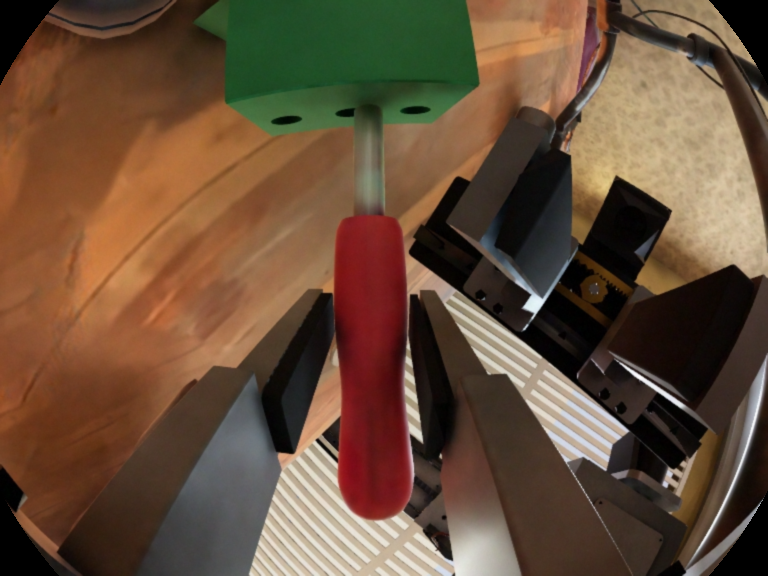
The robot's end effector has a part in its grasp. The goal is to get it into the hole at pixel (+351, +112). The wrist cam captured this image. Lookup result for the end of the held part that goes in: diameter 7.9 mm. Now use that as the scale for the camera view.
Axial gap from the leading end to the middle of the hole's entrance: 1.9 mm
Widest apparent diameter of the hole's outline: 32 px
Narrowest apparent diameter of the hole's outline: 8 px
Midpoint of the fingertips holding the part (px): (370,313)

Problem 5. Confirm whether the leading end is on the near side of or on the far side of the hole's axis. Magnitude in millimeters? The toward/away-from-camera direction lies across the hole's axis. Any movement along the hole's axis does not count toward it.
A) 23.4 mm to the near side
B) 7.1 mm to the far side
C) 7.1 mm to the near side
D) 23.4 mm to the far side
C

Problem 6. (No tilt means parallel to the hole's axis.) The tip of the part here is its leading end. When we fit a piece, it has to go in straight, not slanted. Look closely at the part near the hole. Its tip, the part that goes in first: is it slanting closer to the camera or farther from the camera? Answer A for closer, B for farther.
B

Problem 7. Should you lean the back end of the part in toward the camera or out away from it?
away

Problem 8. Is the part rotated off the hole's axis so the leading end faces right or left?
Right
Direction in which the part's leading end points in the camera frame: [-0.02, -1.00, -0.03]
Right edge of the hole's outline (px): (367,111)
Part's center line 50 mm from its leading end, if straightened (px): (382,288)

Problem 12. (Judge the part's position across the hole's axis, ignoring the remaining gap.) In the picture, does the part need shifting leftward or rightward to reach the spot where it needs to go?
It needs shifting leftward.
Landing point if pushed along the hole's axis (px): (368,104)
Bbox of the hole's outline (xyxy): [335, 108, 366, 117]
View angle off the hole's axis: 74 deg
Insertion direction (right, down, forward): [-0.07, -0.95, -0.31]
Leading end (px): (368,111)
